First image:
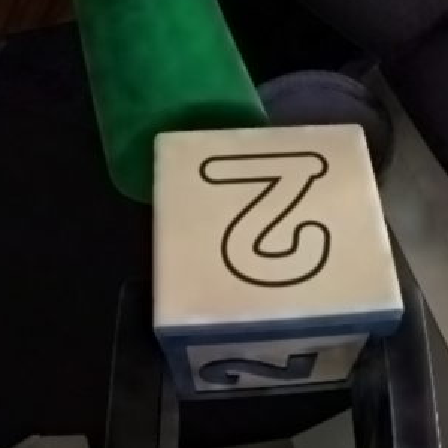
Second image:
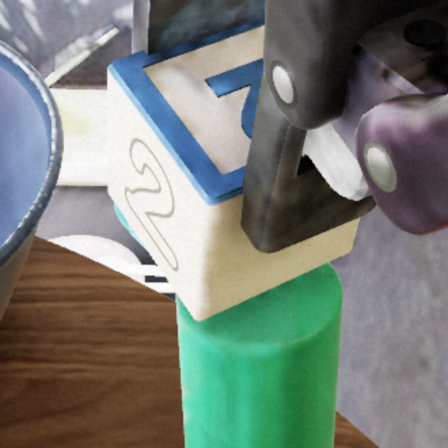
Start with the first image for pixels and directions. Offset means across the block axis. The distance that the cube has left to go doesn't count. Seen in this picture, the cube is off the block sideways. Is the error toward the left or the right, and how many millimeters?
Toward the right, 8.4 mm

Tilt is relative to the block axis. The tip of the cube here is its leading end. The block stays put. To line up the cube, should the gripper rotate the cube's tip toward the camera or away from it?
Rotate the tip 4° toward the camera.

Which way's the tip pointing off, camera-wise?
Away from the camera.

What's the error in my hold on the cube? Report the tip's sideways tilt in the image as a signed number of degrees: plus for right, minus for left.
13°

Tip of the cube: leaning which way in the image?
Right

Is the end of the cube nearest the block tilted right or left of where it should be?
right
